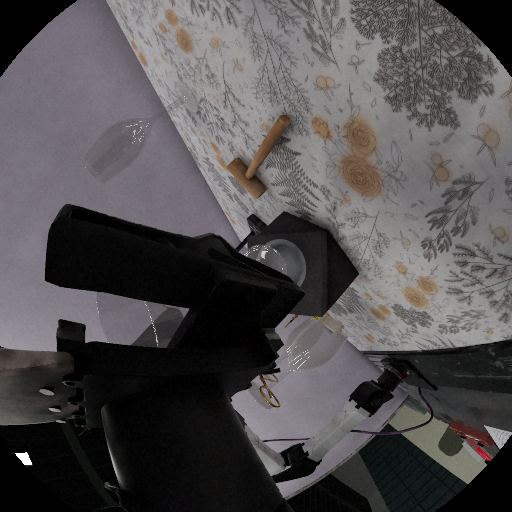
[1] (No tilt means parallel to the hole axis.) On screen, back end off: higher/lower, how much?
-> Lower, 4.3°
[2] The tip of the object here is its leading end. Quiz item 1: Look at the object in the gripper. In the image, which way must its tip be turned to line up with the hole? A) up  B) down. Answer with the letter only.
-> B
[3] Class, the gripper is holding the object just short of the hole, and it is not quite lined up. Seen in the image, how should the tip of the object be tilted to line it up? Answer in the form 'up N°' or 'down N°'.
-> down 4.3°
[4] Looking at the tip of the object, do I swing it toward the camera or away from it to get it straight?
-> Toward
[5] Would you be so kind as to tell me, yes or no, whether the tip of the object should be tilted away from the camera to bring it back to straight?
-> No
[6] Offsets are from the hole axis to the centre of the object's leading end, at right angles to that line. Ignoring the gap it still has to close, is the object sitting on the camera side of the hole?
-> No
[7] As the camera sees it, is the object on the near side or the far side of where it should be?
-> the far side
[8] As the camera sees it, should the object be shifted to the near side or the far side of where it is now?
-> the near side
